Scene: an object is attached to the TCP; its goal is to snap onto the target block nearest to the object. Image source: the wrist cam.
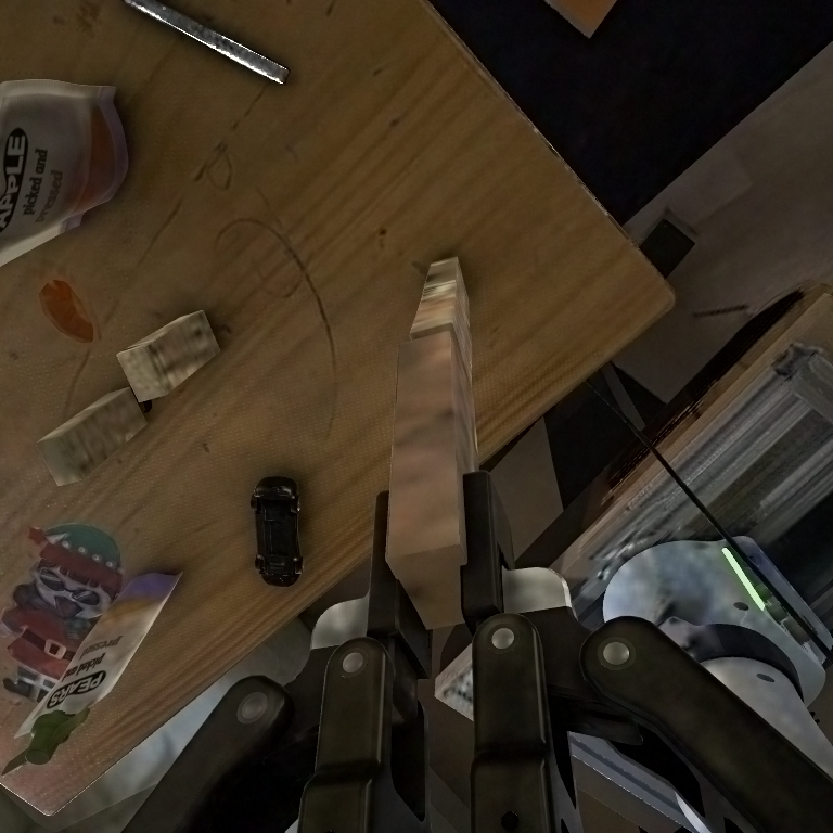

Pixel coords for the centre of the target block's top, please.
(440, 363)
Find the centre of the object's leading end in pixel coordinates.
(436, 371)
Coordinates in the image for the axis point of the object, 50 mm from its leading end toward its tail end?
(439, 498)
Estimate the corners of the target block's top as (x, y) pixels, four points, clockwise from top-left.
(408, 333), (452, 321), (472, 391), (429, 402)
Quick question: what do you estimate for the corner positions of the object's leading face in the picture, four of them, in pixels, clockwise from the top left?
(397, 343), (449, 329), (474, 398), (425, 411)
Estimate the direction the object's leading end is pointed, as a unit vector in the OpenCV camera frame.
[0.01, -0.63, 0.78]
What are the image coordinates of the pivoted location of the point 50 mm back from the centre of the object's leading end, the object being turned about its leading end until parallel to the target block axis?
(426, 443)
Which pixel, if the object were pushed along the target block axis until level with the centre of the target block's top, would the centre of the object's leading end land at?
(441, 338)
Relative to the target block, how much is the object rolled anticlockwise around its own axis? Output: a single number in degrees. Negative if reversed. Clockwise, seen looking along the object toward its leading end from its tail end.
1
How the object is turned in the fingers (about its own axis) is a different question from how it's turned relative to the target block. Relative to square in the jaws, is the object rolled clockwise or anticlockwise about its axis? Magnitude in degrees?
0 degrees
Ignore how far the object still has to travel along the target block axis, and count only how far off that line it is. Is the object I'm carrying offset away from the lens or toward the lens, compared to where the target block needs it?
It's offset toward the lens.
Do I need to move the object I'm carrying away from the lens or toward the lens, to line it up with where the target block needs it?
I need to move it away from the lens.
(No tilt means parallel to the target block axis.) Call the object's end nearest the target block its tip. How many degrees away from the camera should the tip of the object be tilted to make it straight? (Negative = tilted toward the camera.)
17°
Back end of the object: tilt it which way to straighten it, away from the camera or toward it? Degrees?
Toward the camera, 17°
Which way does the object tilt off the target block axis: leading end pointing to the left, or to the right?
left
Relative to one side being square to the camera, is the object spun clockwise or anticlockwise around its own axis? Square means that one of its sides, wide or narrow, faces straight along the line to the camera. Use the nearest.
anticlockwise
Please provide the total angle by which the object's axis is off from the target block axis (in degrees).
17 degrees
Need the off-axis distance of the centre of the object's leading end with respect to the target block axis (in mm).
8 mm
